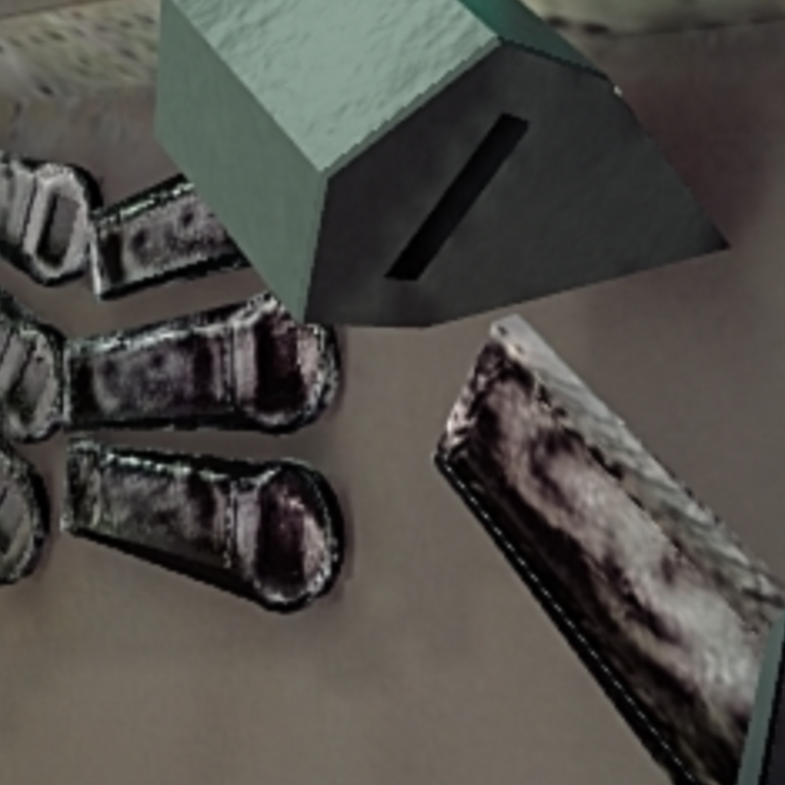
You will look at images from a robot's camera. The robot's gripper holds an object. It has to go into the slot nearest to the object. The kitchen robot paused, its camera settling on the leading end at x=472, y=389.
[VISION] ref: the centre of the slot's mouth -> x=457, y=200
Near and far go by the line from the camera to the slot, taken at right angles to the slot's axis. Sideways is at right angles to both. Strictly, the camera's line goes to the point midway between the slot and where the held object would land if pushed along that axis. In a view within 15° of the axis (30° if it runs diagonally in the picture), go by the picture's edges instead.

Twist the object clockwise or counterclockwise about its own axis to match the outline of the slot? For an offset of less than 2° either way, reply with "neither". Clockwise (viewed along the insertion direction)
clockwise
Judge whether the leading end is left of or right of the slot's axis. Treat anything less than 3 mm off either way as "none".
left
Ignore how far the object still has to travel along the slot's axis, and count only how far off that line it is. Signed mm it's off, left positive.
9 mm
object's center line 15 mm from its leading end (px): x=613, y=553
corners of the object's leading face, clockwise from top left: x=489, y=323, x=520, y=312, x=457, y=448, x=427, y=460
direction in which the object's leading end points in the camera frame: [-0.56, -0.60, 0.57]
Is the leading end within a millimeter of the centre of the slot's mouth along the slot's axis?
no
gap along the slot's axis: 13 mm
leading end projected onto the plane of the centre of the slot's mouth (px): x=373, y=271
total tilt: 0.5°
